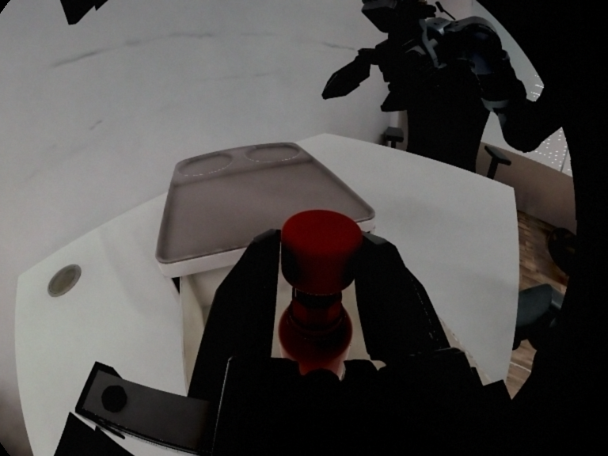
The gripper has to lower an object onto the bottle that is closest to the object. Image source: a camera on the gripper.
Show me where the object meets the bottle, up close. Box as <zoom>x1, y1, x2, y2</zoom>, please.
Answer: <zoom>230, 210, 390, 370</zoom>
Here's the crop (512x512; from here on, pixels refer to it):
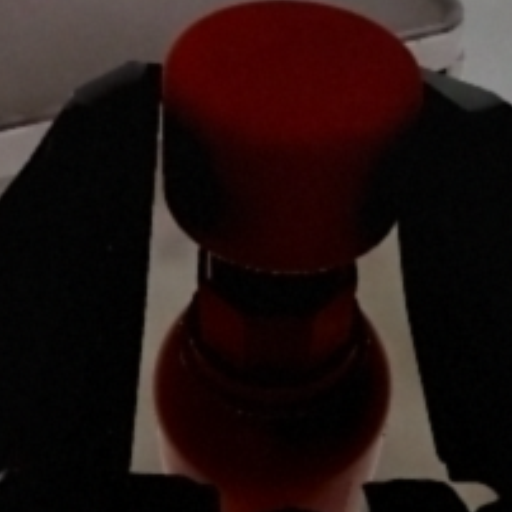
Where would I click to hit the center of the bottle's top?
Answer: (277, 253)
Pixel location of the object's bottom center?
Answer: (282, 187)
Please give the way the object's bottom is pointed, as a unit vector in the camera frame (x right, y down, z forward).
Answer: [-0.04, 0.84, 0.54]
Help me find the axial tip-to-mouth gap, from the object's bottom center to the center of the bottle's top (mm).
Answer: 19 mm
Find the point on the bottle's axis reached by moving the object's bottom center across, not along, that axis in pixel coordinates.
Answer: (280, 159)
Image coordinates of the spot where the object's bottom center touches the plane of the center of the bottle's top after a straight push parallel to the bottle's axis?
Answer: (279, 281)
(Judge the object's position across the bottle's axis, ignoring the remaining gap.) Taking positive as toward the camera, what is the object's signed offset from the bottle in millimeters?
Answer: +5 mm
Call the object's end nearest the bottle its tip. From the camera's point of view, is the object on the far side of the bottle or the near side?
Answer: The near side
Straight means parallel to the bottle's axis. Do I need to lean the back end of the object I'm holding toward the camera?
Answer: Yes.
